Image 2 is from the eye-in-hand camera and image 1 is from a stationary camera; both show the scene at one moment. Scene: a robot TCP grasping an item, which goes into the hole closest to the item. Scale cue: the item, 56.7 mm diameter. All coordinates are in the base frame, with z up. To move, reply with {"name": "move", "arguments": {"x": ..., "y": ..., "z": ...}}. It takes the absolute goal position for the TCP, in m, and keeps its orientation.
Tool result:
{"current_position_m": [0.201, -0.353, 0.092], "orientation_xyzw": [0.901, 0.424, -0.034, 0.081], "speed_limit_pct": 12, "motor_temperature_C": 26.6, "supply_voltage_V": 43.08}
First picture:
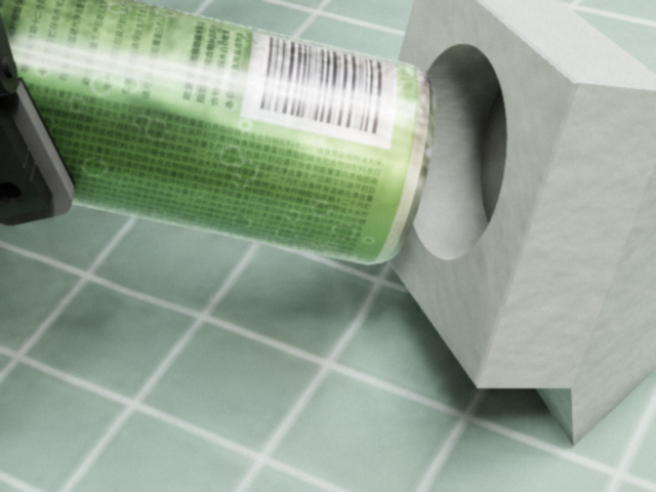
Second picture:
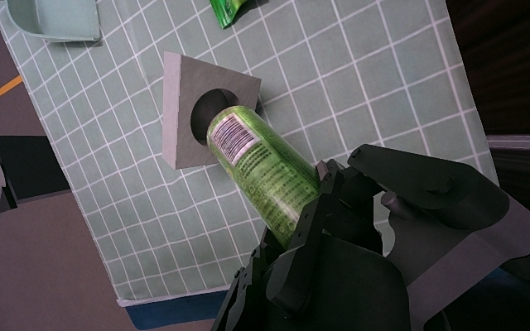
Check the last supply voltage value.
43.08 V
